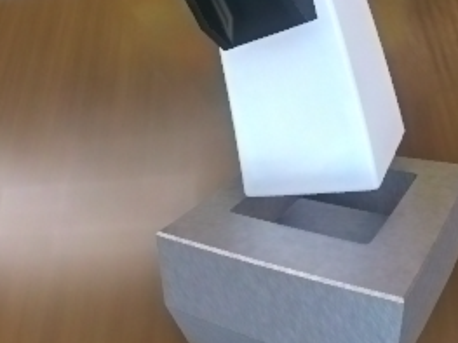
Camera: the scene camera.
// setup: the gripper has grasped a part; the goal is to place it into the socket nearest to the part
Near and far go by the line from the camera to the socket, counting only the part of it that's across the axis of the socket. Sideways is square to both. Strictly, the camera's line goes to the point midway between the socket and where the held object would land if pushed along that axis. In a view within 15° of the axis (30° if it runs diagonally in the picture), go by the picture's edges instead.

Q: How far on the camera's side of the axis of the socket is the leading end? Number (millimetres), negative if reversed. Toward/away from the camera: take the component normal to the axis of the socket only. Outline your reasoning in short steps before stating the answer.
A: Leading end at [330, 164], socket at [328, 192]
Gap along the axis ≈ 4.6 mm
Pushed straight in, it lands at [330, 181]
Its miss has a component of 11.5 px further from the camera
Scale that way ≈ 1.75 px/mm
Offset = 11.5 / 1.75 = 6.6 mm
=> -6.6
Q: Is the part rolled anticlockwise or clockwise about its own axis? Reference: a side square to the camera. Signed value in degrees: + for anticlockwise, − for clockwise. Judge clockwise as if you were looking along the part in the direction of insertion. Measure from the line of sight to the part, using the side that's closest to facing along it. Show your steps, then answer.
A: Across its leading end, its midline runs from [270, 170] to [394, 158]
Square to the camera, that would run from [265, 180] to [394, 148]
So it's rolled about 22° clockwise
=> -22
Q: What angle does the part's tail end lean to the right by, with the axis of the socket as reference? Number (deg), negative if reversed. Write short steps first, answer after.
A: Leading end at [330, 164]
30 mm back along its center line: [302, 51]
If it were straight, that would be at [323, 48]
The difference has a component of 21.5 px to the left
At about 4.05 px/mm, that's 21.5 / 4.05 = 5.3 mm
Its tail end leans asin(5.3 / 30) = 10° that way, so its leading end points to the right
=> -10
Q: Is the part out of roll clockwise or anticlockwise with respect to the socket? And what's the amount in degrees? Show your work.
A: Across its leading end, its midline runs from [270, 170] to [394, 158]
Matched to the socket, that would run from [274, 167] to [392, 162]
So it's rolled about 7° anticlockwise
=> 7° anticlockwise
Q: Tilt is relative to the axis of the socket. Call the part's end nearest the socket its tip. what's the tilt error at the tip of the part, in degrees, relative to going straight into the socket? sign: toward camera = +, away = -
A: +3°
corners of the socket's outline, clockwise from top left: [225, 213], [297, 155], [419, 172], [368, 245]
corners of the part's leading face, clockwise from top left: [293, 145], [406, 131], [379, 191], [242, 200]
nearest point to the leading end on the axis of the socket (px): [328, 176]
